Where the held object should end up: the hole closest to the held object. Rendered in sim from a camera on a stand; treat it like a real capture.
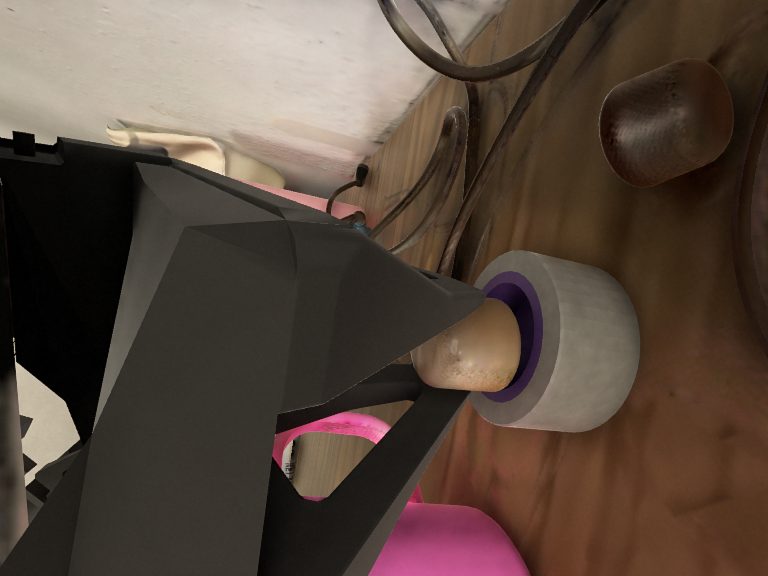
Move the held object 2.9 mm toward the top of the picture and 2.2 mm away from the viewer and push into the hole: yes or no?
No. Tilt the held object's rear end 4 degrees toward the top of the picture, pivoting on its leading end. Then make that move, and slide it straight in.
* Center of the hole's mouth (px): [499, 334]
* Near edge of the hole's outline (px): [534, 339]
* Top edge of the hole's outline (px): [506, 281]
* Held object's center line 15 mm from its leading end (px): [448, 341]
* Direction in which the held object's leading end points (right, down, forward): [0.95, 0.10, 0.30]
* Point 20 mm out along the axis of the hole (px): [437, 325]
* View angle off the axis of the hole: 57 degrees
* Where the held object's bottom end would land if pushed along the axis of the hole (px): [502, 345]
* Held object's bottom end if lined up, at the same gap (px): [492, 333]
